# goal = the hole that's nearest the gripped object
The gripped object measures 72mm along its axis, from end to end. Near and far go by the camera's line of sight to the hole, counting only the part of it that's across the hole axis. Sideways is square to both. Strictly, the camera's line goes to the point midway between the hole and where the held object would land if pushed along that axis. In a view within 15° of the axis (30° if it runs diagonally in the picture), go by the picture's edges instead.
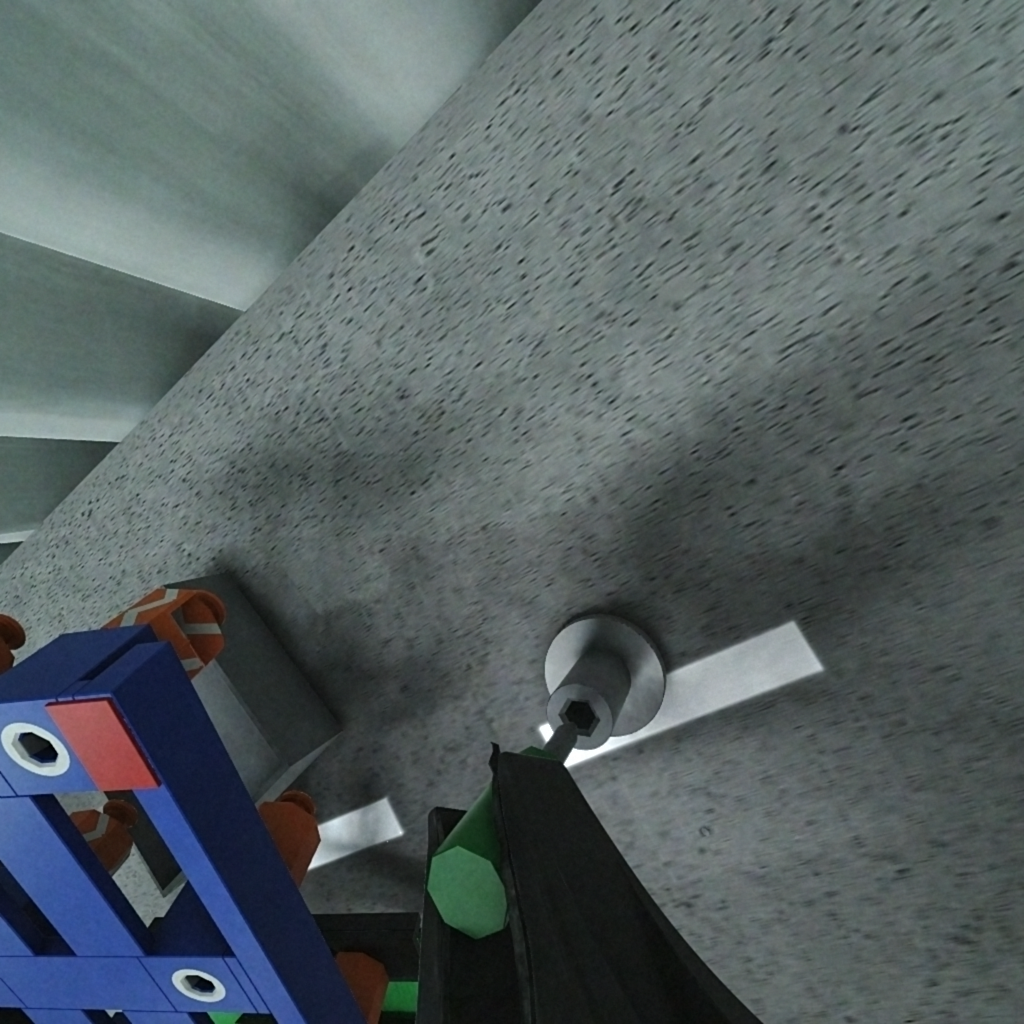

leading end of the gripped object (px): (572,726)
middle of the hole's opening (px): (579,717)
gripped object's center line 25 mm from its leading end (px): (547,766)
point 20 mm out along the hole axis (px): (561,748)
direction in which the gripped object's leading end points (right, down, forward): [0.37, -0.04, 0.93]
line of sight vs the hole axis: 29 deg
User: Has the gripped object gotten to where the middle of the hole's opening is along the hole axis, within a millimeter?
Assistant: no
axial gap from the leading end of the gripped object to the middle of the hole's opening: 5.9 mm
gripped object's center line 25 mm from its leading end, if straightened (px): (546,769)
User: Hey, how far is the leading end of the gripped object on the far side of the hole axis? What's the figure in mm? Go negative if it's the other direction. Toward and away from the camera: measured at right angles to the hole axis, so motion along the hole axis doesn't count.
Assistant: 0.6
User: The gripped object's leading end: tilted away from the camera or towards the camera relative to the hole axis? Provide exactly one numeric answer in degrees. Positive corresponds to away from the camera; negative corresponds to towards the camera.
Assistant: 2
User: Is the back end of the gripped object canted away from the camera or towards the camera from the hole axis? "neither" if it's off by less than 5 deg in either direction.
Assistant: neither
